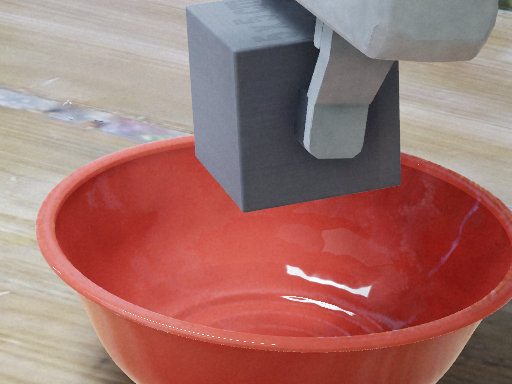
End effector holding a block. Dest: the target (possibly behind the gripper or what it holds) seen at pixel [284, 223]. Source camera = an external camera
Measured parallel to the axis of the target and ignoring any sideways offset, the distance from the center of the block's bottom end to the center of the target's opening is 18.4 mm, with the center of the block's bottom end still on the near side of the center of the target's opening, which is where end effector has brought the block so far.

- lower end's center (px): (295, 171)
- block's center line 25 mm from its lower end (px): (292, 99)
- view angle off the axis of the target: 64.9°
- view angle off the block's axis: 68.1°
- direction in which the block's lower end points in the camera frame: [0.05, 0.92, 0.38]
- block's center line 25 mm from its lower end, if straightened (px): (300, 100)
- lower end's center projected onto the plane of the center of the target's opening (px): (292, 221)
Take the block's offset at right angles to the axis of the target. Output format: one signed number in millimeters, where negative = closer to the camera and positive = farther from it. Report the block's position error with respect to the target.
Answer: 1.9
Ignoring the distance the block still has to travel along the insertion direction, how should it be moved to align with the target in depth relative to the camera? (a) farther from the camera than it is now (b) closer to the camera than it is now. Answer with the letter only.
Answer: b
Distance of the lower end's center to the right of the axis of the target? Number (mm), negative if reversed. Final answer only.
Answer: +2.5
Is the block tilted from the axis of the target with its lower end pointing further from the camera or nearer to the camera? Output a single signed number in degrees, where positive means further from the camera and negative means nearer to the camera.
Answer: -1.4
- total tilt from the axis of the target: 6.2°
